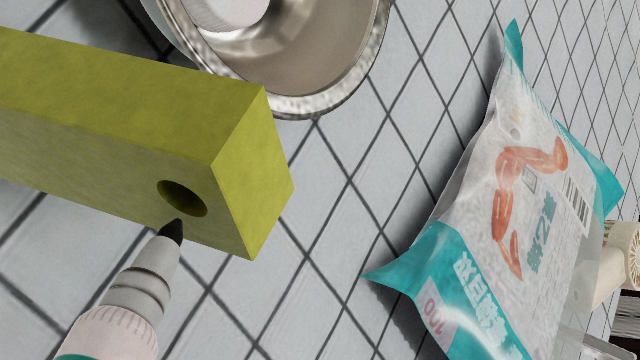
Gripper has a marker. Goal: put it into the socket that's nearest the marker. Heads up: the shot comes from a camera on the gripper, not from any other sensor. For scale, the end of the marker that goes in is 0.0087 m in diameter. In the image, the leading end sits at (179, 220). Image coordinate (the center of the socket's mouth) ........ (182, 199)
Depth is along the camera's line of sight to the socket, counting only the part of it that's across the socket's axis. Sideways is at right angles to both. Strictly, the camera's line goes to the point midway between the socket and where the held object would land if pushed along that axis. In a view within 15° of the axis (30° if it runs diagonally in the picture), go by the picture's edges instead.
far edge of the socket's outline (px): (175, 208)
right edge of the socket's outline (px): (206, 214)
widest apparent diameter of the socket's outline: 58 px
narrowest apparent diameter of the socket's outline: 23 px
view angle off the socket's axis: 66 deg
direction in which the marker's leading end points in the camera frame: [0.22, -0.65, 0.72]
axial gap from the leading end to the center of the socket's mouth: 3.9 mm
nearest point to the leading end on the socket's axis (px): (172, 213)
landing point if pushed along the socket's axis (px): (188, 206)
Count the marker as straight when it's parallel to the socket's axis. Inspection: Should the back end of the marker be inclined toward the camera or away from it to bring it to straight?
The back end should be inclined 17° away from the camera.
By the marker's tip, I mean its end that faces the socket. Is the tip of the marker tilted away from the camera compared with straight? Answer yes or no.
yes
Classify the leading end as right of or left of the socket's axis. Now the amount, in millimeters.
right, 1.9 mm
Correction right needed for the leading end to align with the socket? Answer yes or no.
no
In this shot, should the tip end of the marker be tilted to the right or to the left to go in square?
It should be tilted to the right.
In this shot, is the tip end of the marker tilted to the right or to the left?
It's tilted to the left.
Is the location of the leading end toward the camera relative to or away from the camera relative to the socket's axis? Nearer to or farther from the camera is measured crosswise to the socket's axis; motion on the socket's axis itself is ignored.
away
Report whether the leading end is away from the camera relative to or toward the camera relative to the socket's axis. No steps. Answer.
away
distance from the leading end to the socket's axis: 2.5 mm
